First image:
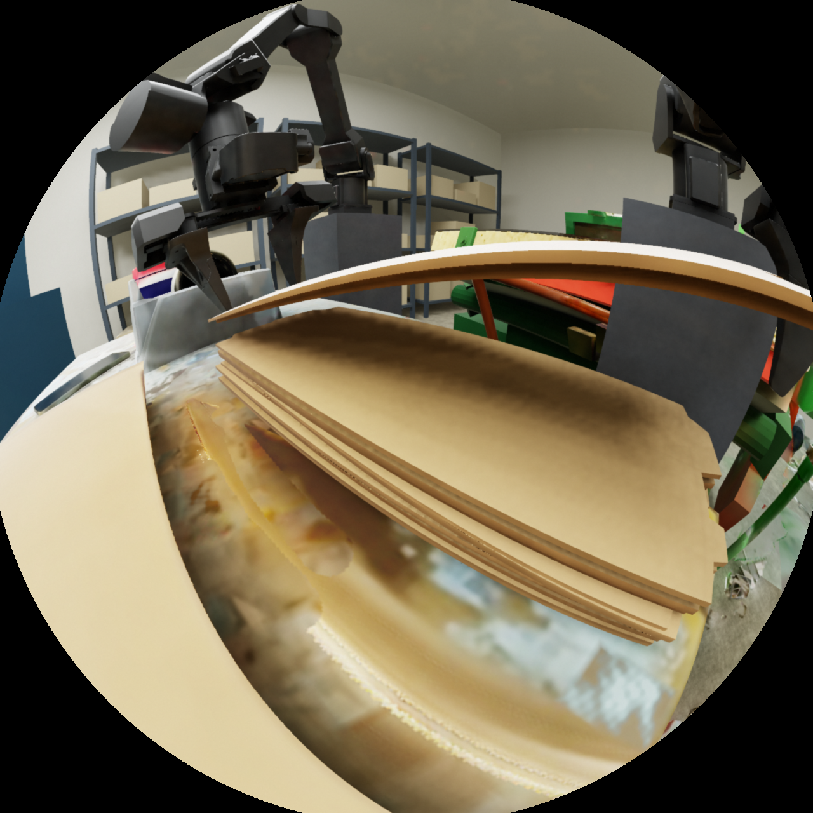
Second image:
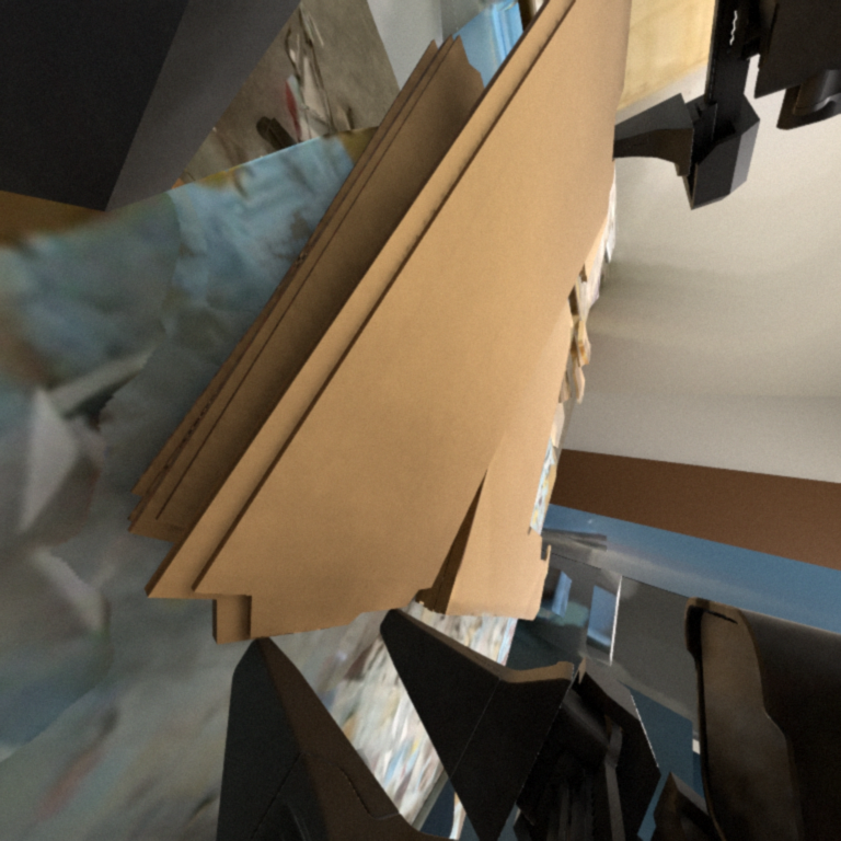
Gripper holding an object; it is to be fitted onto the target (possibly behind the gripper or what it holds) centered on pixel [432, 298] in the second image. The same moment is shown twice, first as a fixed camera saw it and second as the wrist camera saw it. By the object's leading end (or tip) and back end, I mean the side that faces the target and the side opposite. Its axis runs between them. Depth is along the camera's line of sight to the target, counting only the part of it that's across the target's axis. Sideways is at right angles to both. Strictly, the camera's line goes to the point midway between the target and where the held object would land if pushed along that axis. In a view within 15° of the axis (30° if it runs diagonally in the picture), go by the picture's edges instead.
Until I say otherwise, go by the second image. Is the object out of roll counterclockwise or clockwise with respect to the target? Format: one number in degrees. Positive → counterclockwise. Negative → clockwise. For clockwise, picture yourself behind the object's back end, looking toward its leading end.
0
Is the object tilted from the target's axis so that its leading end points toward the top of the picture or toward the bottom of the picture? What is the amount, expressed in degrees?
11° up
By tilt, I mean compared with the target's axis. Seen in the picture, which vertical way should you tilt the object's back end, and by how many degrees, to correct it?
Up, 11°
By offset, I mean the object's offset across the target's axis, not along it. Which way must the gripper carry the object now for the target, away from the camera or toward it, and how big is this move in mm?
Away from the camera, 9 mm.
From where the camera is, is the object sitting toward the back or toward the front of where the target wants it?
front
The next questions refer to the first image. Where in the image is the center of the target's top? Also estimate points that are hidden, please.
(416, 359)
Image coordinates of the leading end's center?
(411, 266)
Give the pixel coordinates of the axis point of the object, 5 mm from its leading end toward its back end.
(409, 256)
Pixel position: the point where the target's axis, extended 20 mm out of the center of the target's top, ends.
(417, 320)
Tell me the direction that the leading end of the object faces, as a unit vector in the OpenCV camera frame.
[0.20, 0.84, 0.50]
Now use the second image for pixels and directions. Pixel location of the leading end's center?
(503, 286)
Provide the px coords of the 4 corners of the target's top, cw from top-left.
(466, 22), (522, 219), (397, 591), (123, 570)
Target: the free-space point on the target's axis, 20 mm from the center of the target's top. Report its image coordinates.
(464, 291)
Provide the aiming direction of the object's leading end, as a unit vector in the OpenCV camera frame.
[-0.77, -0.28, 0.57]
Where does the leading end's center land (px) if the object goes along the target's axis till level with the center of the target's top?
(424, 302)
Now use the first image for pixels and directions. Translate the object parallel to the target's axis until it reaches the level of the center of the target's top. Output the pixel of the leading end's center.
(410, 353)
